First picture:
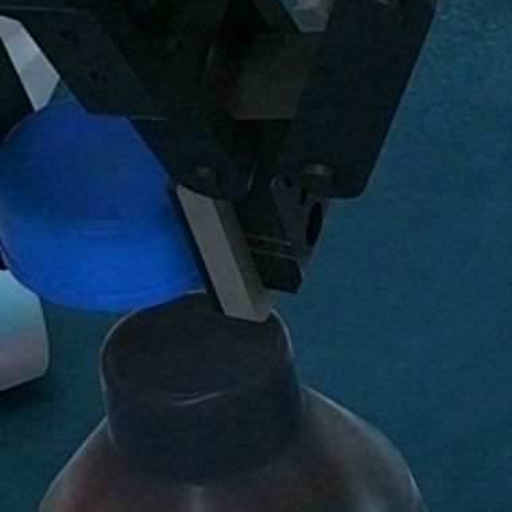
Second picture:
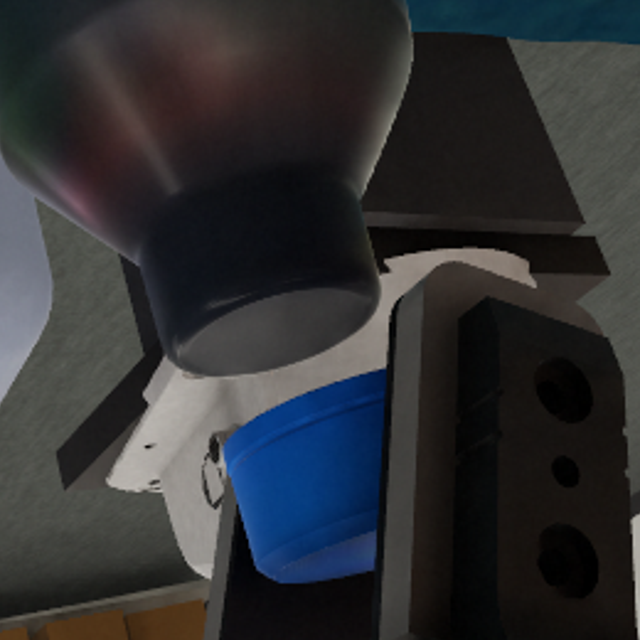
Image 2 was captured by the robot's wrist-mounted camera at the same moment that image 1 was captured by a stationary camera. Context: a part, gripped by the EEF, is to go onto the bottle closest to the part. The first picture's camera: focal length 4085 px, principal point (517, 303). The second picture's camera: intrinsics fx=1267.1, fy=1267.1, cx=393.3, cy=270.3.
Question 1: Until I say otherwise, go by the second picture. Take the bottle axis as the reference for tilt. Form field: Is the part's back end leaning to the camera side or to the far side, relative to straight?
The back end leans 4° to the far side.
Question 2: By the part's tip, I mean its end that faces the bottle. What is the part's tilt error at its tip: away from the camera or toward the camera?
The tip is off by 4° toward the camera.
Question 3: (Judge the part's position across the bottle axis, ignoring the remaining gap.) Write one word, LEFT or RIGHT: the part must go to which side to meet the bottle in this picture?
LEFT
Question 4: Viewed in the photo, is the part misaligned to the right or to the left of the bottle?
Right
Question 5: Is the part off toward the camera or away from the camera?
toward the camera
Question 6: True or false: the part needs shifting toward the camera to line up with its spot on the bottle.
False
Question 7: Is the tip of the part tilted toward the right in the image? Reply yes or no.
yes
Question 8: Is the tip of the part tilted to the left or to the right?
The tip is tilted to the right.
